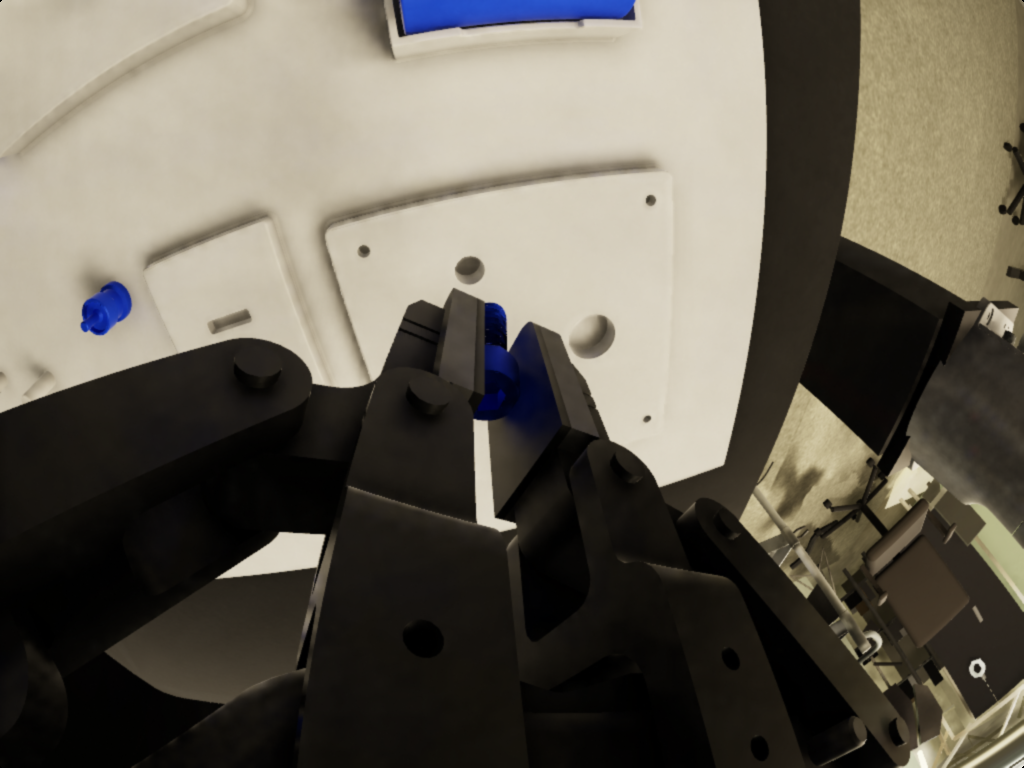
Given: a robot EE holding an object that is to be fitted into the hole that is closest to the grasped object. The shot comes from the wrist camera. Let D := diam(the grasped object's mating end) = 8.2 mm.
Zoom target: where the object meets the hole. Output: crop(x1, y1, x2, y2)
crop(410, 220, 620, 430)
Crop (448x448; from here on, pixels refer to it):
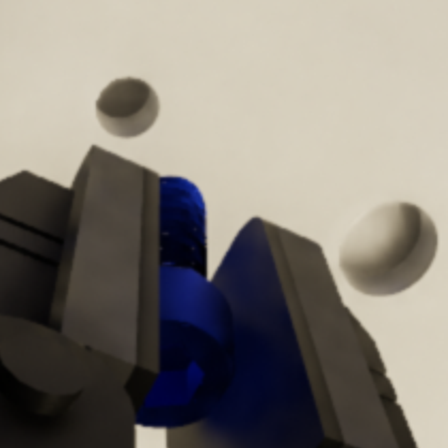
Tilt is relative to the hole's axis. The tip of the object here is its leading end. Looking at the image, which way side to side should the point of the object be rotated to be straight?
Left
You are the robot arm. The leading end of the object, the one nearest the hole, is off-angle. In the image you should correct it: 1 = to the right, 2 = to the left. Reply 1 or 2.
2
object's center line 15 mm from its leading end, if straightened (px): [193, 271]
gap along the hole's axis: 34 mm
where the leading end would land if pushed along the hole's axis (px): [131, 112]
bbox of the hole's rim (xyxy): [96, 78, 158, 136]
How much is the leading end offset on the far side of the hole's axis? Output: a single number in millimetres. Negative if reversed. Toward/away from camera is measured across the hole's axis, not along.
1
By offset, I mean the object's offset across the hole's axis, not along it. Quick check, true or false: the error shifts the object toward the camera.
False
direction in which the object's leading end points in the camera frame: [-0.02, -0.63, 0.77]
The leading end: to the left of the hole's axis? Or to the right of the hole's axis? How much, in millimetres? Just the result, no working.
0 mm
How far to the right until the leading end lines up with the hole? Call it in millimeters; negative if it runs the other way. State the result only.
0
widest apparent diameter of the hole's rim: 63 px
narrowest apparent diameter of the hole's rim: 58 px
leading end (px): [169, 207]
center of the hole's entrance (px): [127, 108]
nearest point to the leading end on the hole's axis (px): [163, 202]
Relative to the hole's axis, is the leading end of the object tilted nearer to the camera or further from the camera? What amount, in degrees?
3 deg nearer
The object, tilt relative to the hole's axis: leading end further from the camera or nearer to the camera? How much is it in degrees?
3 deg nearer
